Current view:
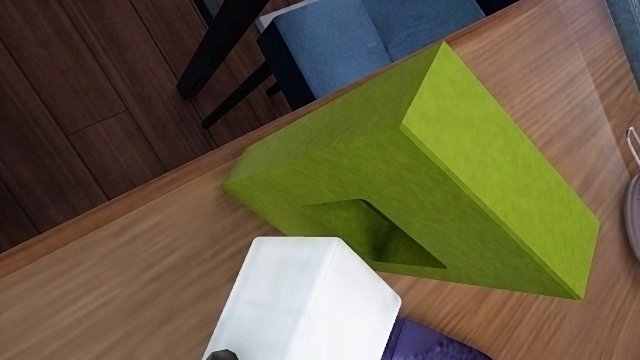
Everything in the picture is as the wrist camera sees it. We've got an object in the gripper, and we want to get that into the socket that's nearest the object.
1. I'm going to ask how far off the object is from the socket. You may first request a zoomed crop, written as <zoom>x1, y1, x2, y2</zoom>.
<zoom>180, 30, 510, 360</zoom>
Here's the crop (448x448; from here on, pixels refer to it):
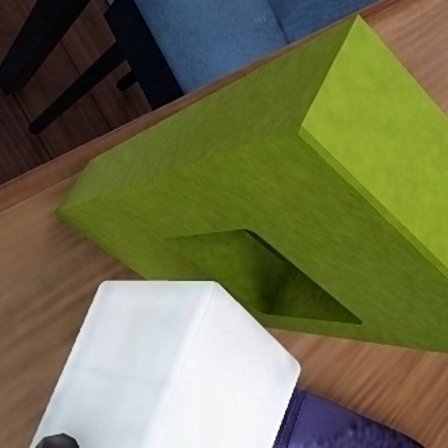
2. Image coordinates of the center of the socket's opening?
(256, 278)
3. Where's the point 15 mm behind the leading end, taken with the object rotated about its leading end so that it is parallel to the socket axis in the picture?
(167, 385)
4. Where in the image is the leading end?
(200, 320)
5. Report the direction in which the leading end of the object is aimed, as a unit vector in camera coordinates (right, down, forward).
[0.37, -0.78, 0.51]
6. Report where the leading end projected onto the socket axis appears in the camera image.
(229, 335)
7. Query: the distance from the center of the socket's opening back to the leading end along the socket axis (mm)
14
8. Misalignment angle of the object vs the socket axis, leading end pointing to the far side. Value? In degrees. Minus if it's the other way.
+8
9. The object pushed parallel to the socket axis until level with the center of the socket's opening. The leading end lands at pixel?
(229, 264)
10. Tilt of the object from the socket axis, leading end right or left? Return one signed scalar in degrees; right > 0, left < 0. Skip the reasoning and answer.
-5
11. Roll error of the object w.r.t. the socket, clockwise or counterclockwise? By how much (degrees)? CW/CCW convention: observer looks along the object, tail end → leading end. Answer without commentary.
14° clockwise
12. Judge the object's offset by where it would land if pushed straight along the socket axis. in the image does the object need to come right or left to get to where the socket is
right
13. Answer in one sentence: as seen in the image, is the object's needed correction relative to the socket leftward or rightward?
Its needed correction is rightward.
